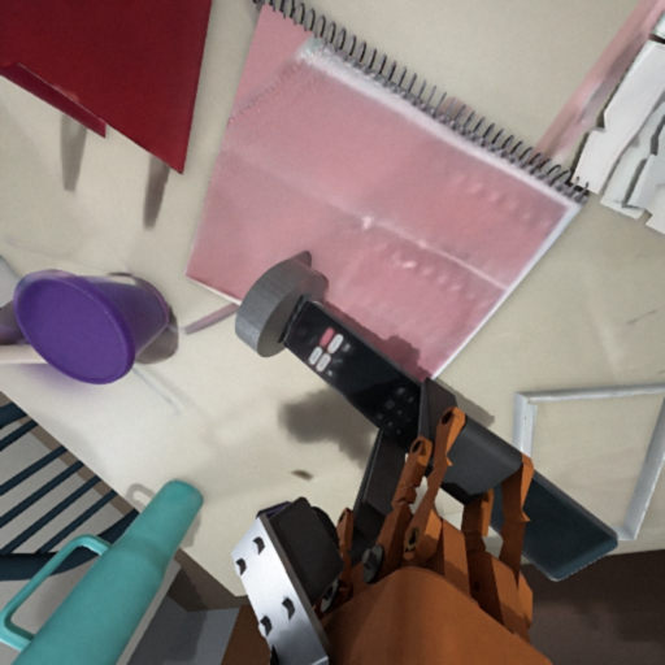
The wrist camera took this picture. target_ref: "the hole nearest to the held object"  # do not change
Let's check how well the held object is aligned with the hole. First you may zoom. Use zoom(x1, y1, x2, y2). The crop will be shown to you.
zoom(250, 270, 460, 480)
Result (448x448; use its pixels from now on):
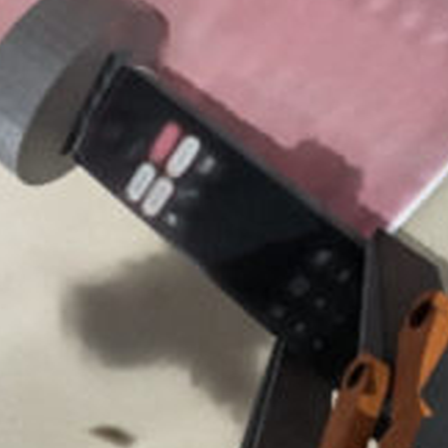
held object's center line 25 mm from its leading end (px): (152, 149)
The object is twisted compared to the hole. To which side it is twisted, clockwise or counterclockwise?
Clockwise
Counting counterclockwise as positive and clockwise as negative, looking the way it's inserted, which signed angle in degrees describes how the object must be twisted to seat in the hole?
5°
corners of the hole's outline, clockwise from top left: (108, 52), (135, 46), (85, 145), (57, 158)
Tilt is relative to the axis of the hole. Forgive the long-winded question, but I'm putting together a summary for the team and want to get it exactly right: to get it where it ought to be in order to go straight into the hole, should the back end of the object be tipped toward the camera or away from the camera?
Away
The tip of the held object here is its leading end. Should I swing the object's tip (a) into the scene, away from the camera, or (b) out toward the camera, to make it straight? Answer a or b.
b
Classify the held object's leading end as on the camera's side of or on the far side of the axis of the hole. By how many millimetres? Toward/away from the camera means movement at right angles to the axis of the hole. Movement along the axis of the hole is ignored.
Hard to tell from this view: probably between 8 mm to the camera's side and 5 mm to the far side. I'd look again from closer, or from another side.
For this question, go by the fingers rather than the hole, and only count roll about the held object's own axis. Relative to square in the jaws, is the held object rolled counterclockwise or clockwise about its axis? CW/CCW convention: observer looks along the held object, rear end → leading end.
clockwise
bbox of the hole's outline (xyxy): [57, 46, 135, 158]
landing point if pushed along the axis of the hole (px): (95, 102)
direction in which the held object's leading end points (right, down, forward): [-0.75, -0.60, 0.27]
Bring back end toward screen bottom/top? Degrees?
Toward screen top, 2°
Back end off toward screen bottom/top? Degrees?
Toward screen bottom, 2°
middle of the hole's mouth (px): (96, 102)
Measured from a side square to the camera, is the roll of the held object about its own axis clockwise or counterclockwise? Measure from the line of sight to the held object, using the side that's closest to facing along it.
counterclockwise
